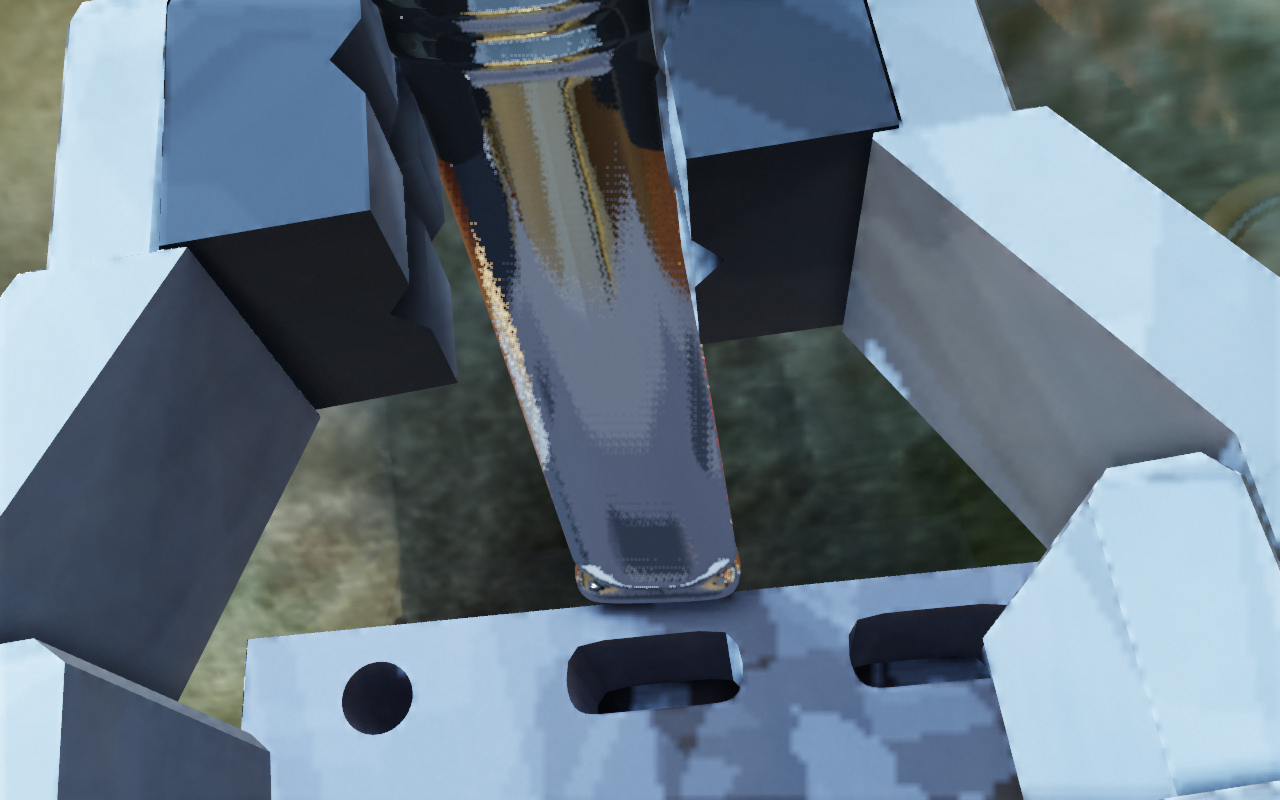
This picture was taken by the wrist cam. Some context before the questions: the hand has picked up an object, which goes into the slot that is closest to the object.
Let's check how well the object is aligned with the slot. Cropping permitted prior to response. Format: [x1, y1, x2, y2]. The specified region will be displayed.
[340, 260, 880, 800]
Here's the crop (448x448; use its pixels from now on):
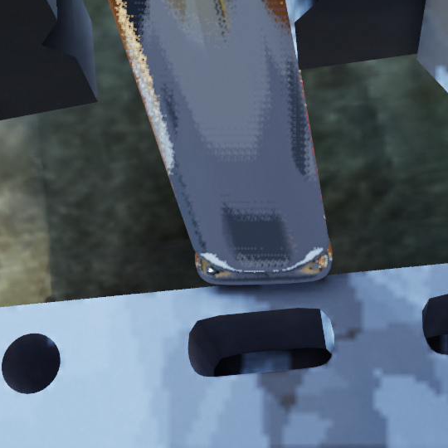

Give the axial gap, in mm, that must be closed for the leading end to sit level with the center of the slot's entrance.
Unclear when looking along the axis: about 0 to 4 mm. A side view would settle it.
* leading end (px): [266, 262]
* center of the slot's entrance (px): [260, 341]
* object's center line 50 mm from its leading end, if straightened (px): [225, 130]
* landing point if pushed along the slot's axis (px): [267, 266]

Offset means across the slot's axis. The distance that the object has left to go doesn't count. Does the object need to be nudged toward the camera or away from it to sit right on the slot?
Toward it

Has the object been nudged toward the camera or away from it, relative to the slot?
Away from it
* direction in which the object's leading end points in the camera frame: [0.09, 0.43, 0.90]

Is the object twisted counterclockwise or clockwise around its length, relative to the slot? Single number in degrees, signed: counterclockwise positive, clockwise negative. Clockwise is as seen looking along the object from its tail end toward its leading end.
-3

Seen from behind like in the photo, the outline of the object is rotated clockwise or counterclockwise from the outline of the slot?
clockwise

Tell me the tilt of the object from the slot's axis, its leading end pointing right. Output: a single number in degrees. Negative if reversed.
-1
